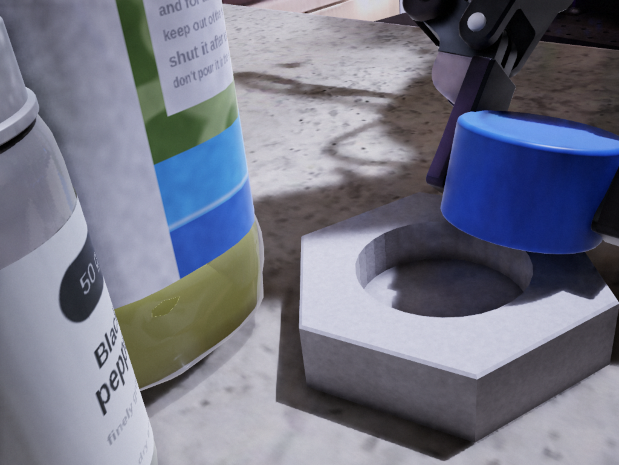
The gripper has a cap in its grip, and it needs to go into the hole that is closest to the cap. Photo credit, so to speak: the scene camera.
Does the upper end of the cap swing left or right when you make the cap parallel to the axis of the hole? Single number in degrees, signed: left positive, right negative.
9.1

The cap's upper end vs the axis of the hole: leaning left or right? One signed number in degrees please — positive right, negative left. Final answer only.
9.1

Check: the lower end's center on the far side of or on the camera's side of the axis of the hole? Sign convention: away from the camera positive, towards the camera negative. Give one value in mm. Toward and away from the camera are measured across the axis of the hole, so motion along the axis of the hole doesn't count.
9.7

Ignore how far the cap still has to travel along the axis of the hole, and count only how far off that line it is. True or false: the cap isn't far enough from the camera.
False

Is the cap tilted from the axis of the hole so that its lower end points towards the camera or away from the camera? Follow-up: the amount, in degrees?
towards, 10.8°

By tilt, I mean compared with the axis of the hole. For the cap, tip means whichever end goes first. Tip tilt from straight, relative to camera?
10.8° toward the camera.
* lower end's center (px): (518, 223)
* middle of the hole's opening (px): (441, 264)
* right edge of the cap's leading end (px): (600, 238)
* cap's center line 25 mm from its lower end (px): (539, 132)
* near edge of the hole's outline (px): (435, 317)
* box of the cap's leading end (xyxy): [439, 197, 601, 256]
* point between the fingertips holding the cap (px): (520, 218)
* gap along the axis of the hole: 7.5 mm
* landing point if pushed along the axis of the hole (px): (516, 247)
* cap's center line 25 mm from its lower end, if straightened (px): (524, 136)
